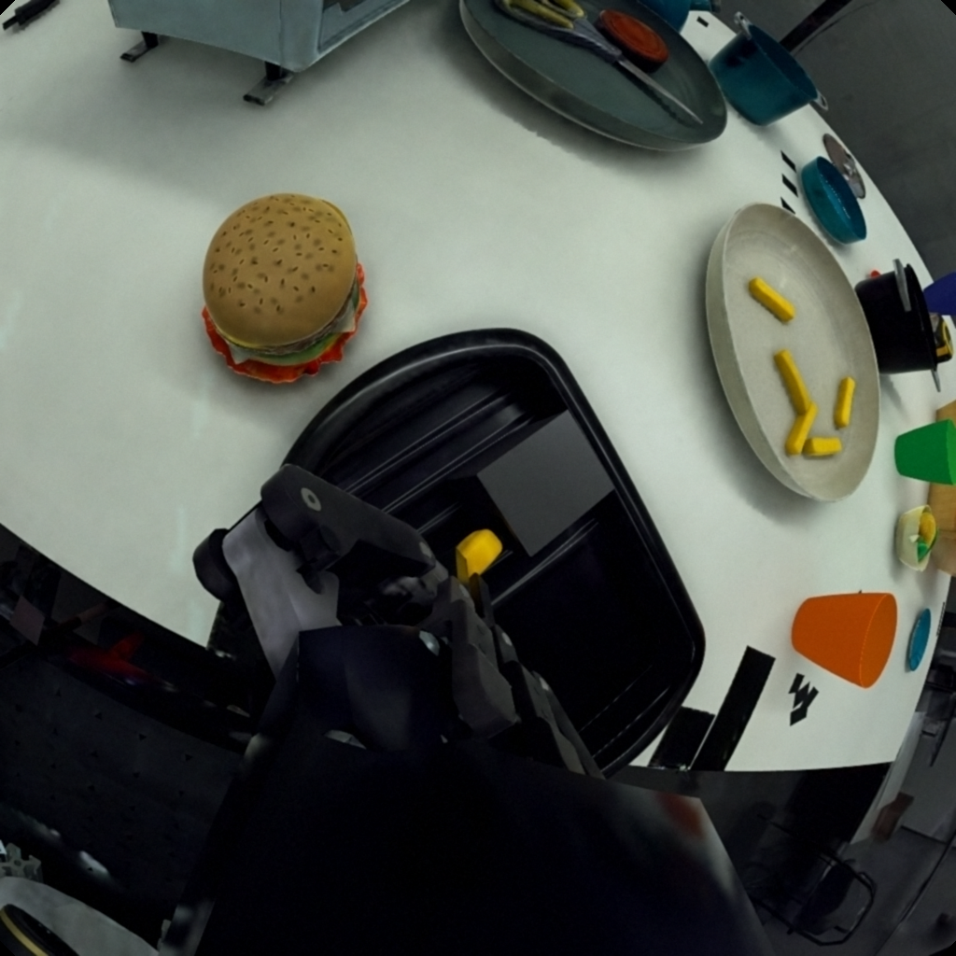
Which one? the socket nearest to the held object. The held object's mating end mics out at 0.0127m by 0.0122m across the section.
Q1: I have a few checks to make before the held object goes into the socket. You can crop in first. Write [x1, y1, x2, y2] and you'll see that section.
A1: [440, 490, 540, 590]
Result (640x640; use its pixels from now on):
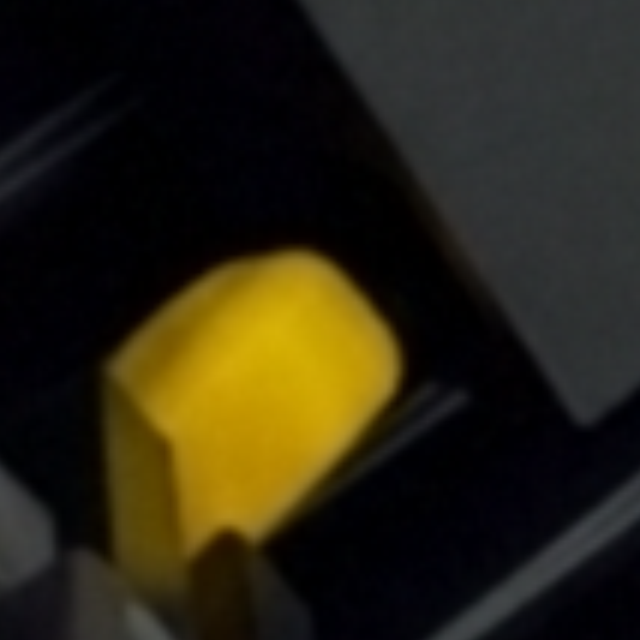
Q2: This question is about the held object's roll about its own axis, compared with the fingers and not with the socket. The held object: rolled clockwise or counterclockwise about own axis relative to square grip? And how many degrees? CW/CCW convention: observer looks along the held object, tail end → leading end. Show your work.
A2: Across its leading end, its midline runs from (287, 240) to (385, 358)
Square in the fingers, that would run from (288, 240) to (383, 358)
So it's rolled about 2° counterclockwise
=> 2° counterclockwise
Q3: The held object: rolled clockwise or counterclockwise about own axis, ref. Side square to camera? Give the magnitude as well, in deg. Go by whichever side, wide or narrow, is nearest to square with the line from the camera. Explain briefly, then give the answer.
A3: Across its leading end, its midline runs from (287, 240) to (385, 358)
Square to the camera, that would run from (278, 245) to (394, 354)
So it's rolled about 18° clockwise
=> 18° clockwise
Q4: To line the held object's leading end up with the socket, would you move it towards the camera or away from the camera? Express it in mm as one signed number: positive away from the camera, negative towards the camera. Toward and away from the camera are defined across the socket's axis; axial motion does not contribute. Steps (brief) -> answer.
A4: Leading end at (336, 300), socket at (405, 252)
Gap along the axis ≈ 5.4 mm
Pushed straight in, it lands at (403, 249)
Its miss has a component of 0.7 px away from the camera
Scale that way ≈ 3.85 px/mm
Offset = 0.7 / 3.85 = 0.2 mm
=> -0.2
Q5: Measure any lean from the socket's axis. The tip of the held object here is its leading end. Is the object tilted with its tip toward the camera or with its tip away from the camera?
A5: It's tilted 11° with its tip away from the camera.
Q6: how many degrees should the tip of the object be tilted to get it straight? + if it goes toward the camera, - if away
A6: +11°
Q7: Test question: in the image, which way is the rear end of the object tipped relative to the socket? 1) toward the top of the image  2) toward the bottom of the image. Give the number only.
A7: 2
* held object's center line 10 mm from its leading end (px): (234, 407)
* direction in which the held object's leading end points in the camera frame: [0.65, -0.61, 0.45]
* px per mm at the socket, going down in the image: 15.6
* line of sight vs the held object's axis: 67°
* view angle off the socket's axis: 76°
